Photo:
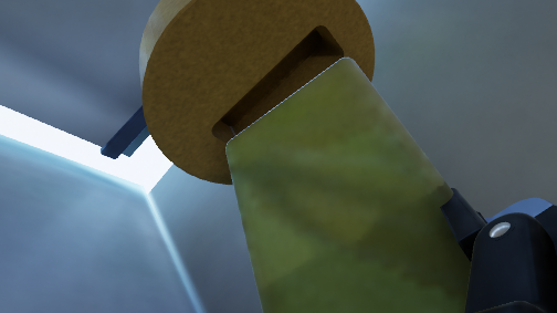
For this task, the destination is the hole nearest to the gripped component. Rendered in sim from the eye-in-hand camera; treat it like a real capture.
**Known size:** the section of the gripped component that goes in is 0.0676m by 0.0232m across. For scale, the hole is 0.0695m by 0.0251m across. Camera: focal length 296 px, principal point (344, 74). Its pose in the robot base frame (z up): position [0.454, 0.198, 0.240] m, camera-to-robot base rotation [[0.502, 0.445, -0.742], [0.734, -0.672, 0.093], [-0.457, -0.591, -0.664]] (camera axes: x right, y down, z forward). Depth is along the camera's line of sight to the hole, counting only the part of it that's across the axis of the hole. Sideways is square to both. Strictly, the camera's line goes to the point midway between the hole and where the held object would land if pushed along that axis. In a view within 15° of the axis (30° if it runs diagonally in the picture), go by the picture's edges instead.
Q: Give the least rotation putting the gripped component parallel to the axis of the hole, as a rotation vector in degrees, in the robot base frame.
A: [0, -9, 12]
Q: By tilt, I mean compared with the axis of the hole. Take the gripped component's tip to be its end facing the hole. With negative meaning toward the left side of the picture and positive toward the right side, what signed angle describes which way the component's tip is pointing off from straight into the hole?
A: +11°
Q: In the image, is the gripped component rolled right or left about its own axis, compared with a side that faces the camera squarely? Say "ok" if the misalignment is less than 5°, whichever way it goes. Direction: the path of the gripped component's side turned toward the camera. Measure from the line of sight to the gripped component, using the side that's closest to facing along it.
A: left
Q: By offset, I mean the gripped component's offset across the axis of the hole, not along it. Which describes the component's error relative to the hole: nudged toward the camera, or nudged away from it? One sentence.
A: It's nudged away from the camera.
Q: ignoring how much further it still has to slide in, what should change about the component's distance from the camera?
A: make it closer
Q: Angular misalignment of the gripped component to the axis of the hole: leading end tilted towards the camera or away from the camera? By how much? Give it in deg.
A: 10° towards
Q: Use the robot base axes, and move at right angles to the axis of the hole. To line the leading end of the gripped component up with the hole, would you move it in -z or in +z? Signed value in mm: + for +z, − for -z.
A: 5
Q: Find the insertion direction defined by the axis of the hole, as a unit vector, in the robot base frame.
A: [-1.00, -0.05, 0.00]
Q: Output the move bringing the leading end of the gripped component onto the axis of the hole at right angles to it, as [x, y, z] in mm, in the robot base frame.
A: [-0.1, 1.1, 4.7]
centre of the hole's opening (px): (283, 90)
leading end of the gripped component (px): (296, 107)
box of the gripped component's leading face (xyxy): [223, 52, 362, 156]
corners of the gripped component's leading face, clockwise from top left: (223, 142), (344, 52), (362, 76), (253, 156)
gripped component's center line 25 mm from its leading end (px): (317, 151)
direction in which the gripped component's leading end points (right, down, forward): [-0.44, -0.63, 0.64]
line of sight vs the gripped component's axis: 51°
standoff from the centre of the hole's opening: 10 mm
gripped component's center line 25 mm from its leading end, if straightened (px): (322, 138)
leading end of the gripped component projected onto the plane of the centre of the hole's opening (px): (287, 97)
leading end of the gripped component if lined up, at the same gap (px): (292, 100)
